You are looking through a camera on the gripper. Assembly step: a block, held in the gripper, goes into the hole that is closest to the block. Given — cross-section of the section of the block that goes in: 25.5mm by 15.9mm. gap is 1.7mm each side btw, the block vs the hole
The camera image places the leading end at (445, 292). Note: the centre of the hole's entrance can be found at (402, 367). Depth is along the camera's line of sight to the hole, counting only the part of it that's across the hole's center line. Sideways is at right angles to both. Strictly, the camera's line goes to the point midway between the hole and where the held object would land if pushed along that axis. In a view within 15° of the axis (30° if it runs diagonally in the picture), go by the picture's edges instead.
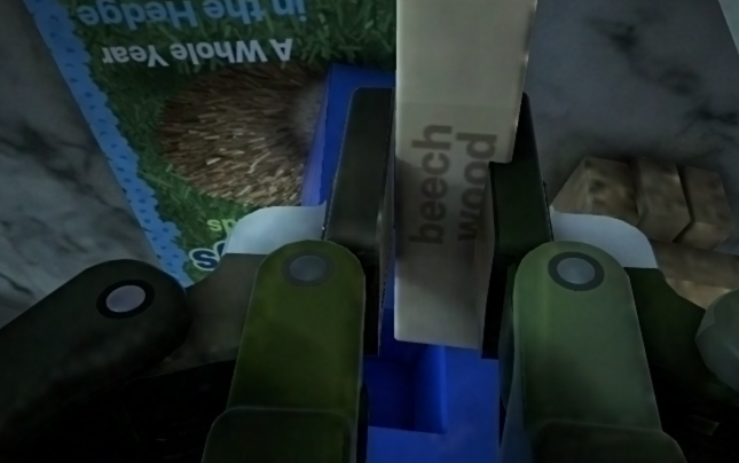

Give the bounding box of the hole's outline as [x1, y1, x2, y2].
[356, 304, 447, 435]
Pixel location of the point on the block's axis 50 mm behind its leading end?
(455, 53)
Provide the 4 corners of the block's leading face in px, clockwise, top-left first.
(414, 239), (492, 246), (481, 352), (393, 342)
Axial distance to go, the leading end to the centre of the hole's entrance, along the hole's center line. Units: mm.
30 mm
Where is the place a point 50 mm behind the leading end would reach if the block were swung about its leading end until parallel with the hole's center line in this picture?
(562, 86)
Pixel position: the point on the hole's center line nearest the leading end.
(444, 293)
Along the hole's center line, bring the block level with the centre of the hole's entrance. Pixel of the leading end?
(403, 366)
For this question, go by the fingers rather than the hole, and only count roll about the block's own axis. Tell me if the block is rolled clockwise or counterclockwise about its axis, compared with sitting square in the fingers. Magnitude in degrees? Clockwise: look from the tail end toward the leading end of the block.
Clockwise, 6.3 degrees
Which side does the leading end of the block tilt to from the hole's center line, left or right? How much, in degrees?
Right, 17.1 degrees
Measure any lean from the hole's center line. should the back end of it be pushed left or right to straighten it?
right
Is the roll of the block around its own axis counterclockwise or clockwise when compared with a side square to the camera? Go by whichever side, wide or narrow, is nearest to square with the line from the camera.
Clockwise
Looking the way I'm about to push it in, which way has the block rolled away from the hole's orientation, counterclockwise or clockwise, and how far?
Clockwise, 9.4°.
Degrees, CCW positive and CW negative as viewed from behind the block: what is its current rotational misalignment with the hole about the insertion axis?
-9.4°
